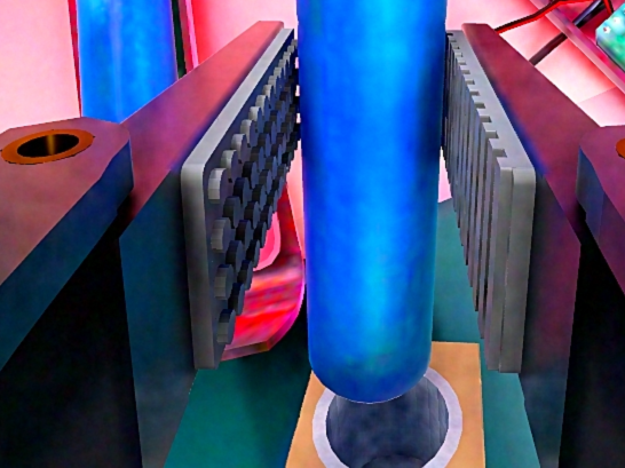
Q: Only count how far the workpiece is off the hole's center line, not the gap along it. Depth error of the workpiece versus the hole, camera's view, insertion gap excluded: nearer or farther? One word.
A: farther
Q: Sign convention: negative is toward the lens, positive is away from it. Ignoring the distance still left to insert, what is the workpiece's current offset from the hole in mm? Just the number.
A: 0.8
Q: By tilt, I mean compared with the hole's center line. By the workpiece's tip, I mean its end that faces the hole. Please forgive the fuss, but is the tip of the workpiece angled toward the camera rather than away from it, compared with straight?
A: No
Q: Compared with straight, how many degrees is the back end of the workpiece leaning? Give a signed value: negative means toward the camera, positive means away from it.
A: -3°
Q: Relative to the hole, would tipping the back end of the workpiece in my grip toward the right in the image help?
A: No
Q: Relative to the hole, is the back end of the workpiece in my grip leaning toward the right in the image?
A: Yes
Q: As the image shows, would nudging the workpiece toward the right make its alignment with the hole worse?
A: No
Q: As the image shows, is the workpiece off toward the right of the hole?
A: No
